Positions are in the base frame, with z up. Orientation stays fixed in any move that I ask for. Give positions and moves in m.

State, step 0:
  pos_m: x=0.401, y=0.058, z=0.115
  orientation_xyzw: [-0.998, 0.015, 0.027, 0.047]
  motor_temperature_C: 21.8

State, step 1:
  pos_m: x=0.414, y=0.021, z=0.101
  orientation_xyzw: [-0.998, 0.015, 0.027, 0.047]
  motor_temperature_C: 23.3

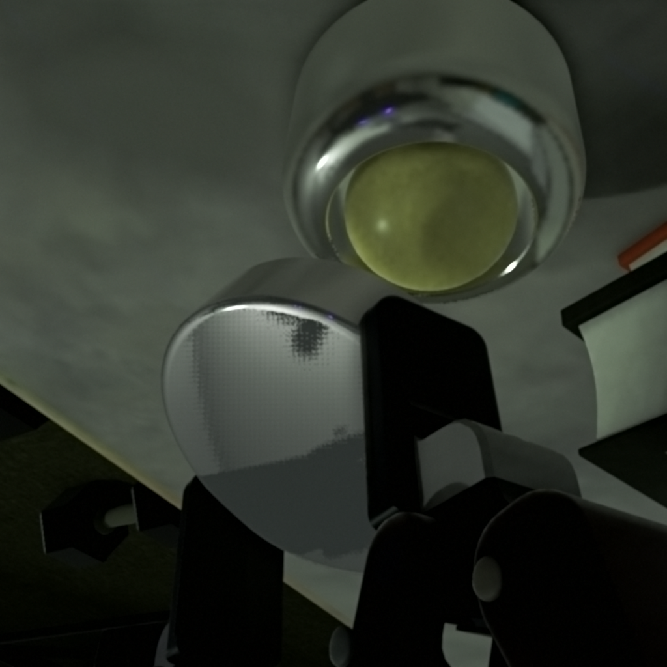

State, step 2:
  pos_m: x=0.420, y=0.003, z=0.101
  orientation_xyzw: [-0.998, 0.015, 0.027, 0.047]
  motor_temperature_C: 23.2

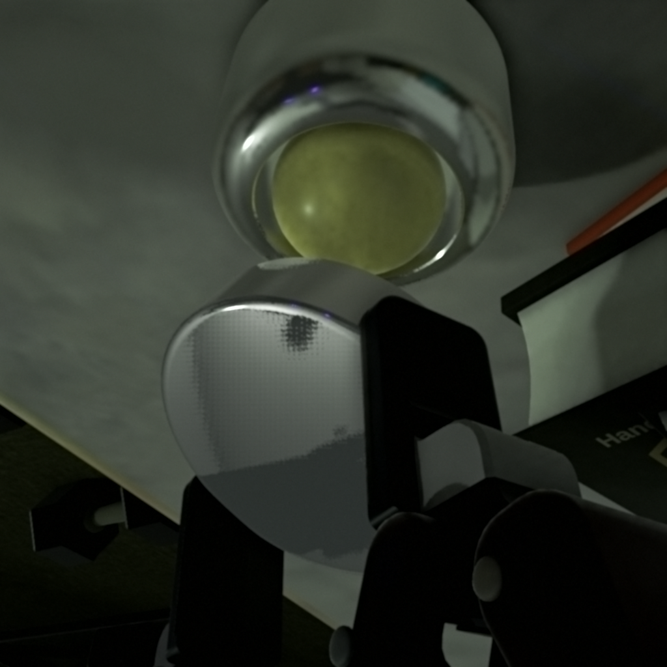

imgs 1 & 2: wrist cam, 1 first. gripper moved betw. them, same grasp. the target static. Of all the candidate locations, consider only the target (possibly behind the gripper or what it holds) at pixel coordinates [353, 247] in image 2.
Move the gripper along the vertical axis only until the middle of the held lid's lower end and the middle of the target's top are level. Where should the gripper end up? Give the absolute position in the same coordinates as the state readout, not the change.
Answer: x=0.420, y=0.003, z=0.059
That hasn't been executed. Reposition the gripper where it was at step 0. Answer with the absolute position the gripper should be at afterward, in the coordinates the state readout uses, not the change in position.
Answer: x=0.401, y=0.058, z=0.115
